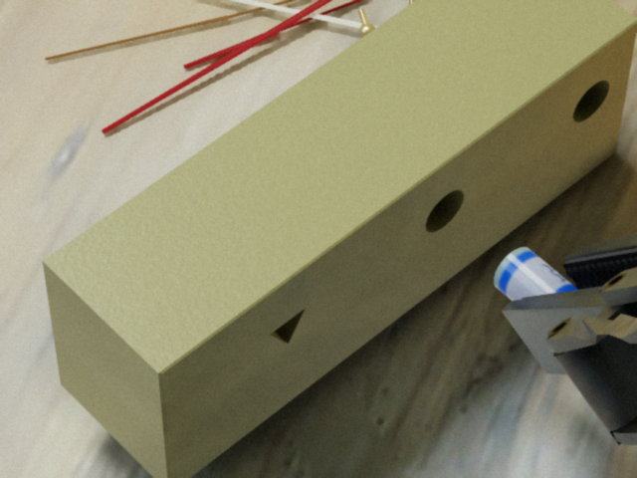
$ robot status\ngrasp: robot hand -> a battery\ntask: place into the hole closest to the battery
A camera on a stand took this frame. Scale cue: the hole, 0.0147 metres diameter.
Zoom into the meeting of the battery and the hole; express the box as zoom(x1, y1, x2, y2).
zoom(400, 130, 610, 340)
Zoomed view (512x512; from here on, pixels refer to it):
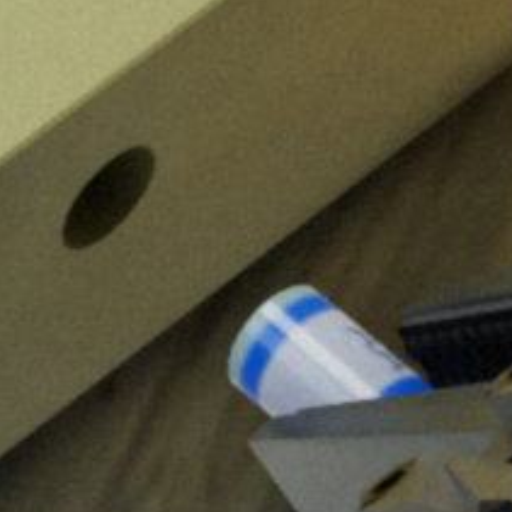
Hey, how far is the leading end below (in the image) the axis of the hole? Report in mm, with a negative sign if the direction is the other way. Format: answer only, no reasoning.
-0.3
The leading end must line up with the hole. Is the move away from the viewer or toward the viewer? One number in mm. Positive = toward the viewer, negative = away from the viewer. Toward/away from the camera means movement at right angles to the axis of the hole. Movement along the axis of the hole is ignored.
-0.3
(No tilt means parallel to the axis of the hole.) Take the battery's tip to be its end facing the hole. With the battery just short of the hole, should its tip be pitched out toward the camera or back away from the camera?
Out toward the camera
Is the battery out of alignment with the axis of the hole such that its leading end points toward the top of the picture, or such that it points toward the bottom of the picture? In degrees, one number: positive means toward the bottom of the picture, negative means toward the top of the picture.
1
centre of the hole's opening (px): [108, 197]
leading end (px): [270, 333]
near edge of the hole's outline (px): [88, 180]
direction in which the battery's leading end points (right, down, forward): [-0.64, -0.57, 0.51]
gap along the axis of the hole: 26.0 mm
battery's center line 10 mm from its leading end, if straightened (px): [334, 388]
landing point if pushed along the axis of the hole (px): [110, 194]
